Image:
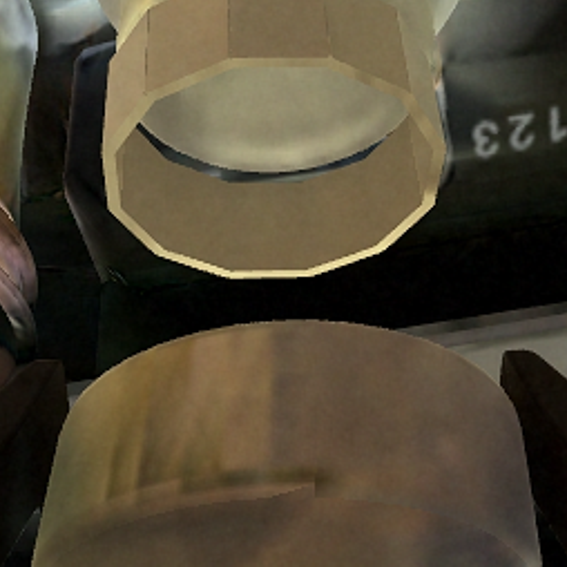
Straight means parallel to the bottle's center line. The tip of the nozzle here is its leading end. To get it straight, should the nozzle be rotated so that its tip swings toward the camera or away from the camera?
Toward the camera

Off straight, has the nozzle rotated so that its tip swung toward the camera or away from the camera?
Away from the camera

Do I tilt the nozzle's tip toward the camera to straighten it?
Yes.

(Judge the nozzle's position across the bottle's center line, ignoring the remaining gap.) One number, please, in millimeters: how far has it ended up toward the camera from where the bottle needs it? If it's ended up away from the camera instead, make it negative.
-3.9 mm
